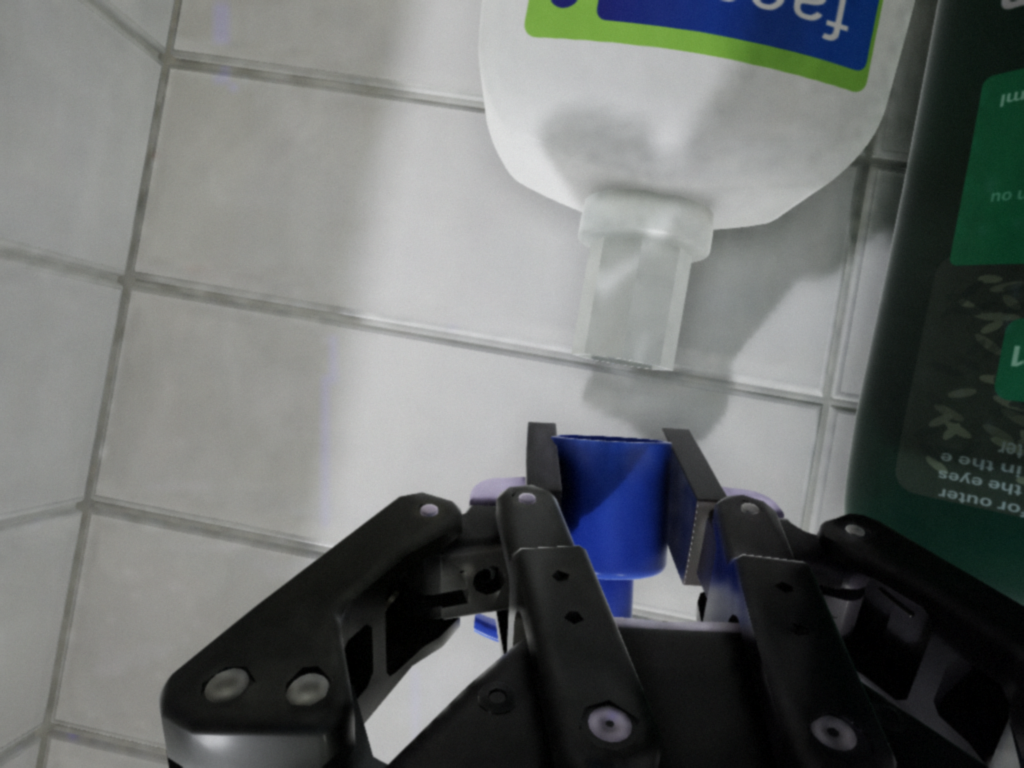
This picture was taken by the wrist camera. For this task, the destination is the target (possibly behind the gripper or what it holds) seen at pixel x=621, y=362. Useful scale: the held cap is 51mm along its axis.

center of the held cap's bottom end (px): (610, 438)
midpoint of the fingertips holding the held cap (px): (603, 461)
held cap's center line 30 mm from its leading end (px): (605, 561)
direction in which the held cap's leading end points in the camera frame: [0.05, -1.00, 0.03]
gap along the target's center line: 19 mm
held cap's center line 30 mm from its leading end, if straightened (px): (589, 558)
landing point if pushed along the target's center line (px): (623, 362)
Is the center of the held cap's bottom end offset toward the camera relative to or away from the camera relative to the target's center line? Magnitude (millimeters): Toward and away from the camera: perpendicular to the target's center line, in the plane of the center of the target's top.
Hard to tell from this view: probably between 5 mm toward and 11 mm away. A closer look or another angle would help.
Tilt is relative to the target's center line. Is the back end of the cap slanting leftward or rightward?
It slants rightward.
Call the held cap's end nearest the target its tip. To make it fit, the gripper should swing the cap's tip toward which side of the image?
Right
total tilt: 7°
